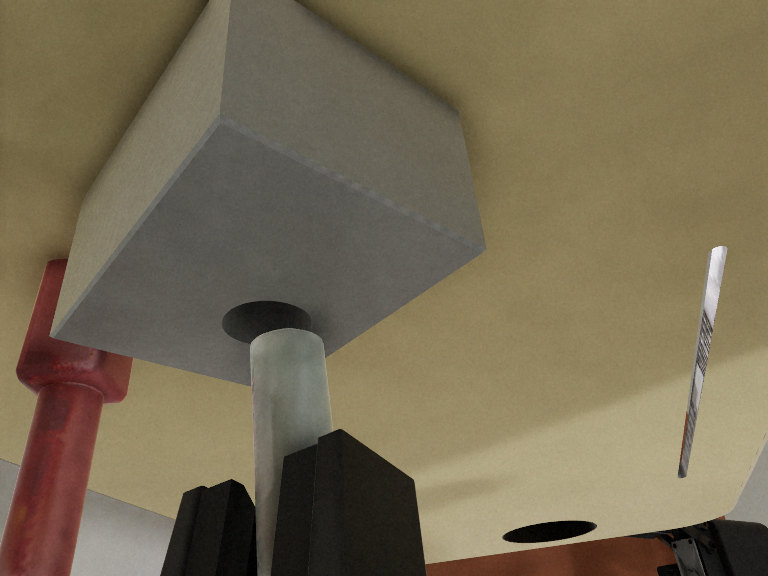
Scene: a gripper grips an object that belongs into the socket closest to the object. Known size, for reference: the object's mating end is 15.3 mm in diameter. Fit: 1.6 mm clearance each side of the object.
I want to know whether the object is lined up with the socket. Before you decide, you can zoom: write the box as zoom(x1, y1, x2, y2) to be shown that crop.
zoom(200, 230, 430, 460)
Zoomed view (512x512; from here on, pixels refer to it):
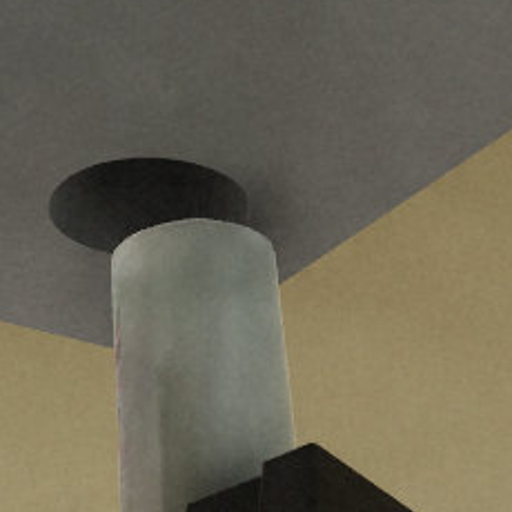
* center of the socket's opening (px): [150, 210]
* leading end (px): [192, 244]
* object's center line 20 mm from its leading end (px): [204, 450]
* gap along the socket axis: 2.6 mm
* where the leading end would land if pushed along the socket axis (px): [193, 220]
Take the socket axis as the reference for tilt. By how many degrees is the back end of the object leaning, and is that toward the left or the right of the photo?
4°, toward the right.
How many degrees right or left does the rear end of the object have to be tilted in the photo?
4° left.
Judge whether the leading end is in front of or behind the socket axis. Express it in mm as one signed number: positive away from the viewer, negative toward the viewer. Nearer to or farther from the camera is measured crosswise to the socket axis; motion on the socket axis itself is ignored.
1.8
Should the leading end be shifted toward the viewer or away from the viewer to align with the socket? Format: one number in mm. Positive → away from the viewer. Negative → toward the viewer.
-1.8
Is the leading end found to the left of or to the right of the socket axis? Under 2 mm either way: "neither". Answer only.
right
